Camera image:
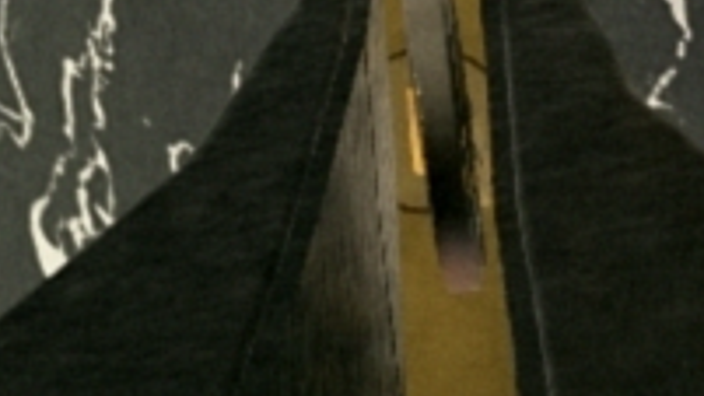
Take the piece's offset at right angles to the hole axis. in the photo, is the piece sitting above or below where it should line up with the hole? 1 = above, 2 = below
2

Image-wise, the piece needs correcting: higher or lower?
Higher

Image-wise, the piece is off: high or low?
Low

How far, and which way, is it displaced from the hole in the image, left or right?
4 mm right

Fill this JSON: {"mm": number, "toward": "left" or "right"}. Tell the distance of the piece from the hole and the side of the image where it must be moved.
{"mm": 4, "toward": "left"}

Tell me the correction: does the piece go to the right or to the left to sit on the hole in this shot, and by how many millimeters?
To the left, 4 millimeters

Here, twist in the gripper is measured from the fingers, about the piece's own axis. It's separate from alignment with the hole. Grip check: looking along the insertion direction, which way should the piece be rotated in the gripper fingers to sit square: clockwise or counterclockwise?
Clockwise

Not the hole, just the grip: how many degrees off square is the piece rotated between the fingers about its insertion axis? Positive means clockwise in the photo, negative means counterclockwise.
-5°

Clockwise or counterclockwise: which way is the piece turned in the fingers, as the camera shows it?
counterclockwise

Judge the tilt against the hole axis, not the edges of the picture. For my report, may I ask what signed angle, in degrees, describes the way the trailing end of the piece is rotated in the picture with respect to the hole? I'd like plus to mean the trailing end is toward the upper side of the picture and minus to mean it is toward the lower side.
-6°
